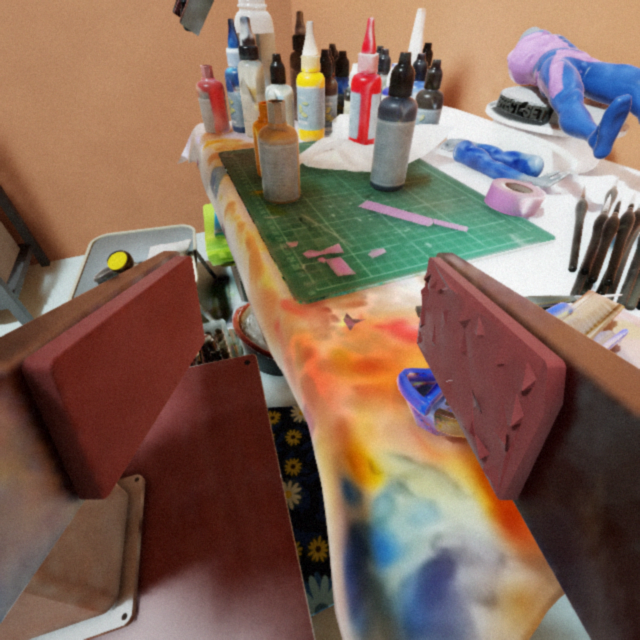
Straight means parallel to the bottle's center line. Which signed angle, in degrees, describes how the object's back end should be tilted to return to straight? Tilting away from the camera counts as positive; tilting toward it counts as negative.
+19°
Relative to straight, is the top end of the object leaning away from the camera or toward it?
It leans 19 degrees toward the camera.
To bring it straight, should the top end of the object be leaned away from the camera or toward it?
Lean it 19 degrees away from the camera.
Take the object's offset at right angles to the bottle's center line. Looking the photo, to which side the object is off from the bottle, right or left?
Left
